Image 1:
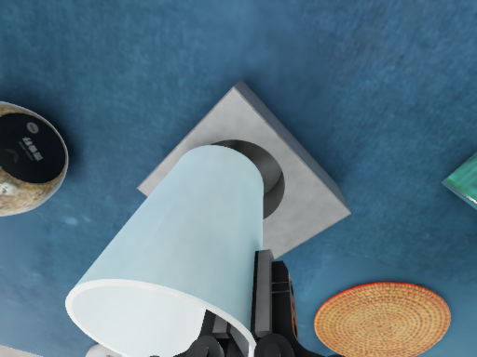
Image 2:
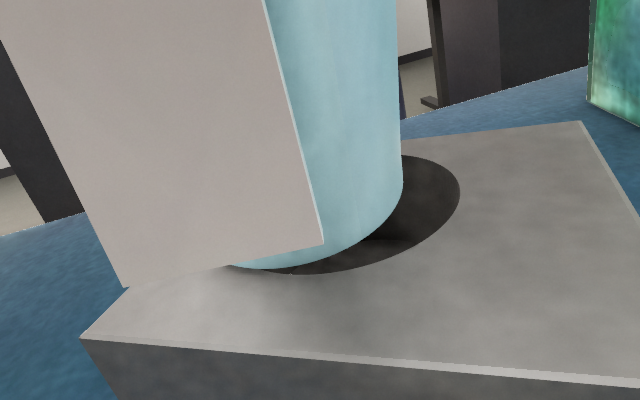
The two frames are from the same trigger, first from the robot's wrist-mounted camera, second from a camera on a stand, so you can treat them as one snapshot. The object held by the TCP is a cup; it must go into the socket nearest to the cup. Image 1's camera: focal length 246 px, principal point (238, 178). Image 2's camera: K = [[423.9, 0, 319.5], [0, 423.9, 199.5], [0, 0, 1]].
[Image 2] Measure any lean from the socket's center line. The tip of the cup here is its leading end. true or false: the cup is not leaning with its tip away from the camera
false
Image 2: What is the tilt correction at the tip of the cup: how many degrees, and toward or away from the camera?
9° toward the camera
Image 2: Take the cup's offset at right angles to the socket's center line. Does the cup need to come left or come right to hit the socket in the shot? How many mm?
Right, 12.5 mm
